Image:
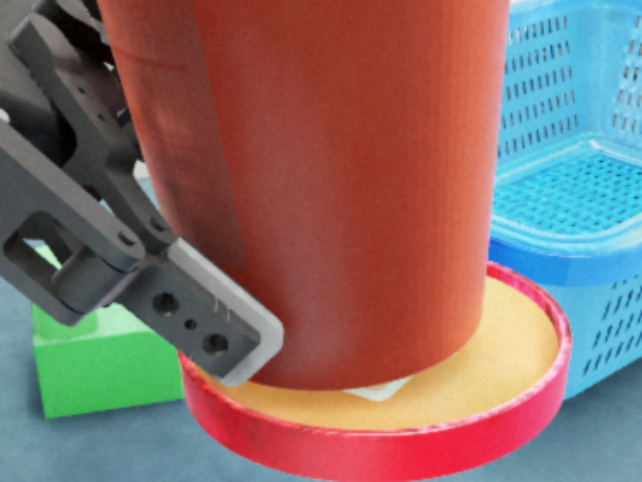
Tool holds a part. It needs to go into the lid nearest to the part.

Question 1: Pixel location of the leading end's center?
(340, 319)

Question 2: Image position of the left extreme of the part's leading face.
(198, 330)

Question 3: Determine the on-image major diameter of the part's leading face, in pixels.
285 px

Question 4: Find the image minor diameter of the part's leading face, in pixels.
133 px

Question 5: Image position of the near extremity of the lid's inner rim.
(378, 430)

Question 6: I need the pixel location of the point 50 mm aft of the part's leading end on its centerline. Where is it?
(324, 158)

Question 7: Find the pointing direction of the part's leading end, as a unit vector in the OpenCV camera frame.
[0.08, 0.88, 0.47]

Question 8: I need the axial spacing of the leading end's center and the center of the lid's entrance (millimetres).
3.2 mm

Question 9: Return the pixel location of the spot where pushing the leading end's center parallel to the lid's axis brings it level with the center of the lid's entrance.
(340, 329)

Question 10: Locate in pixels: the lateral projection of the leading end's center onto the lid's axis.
(373, 317)

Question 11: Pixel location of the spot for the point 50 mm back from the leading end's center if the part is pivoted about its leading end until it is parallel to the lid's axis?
(335, 158)

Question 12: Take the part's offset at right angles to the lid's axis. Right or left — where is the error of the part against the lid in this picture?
Left

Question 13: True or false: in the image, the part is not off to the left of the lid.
False

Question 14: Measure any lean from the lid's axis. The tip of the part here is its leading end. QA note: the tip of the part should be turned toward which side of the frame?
Left

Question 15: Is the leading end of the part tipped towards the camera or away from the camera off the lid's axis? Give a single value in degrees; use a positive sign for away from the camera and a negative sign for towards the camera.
-1
